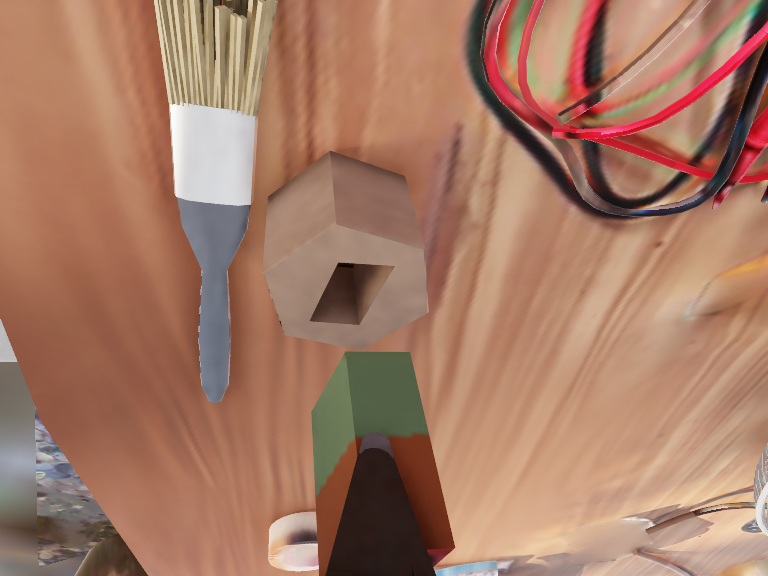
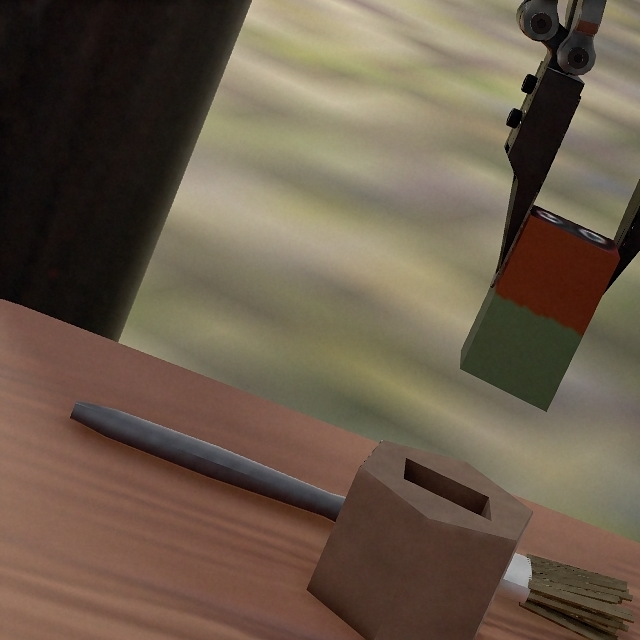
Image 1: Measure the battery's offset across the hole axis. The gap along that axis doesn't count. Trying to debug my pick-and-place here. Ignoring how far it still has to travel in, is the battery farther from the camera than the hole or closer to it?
Closer
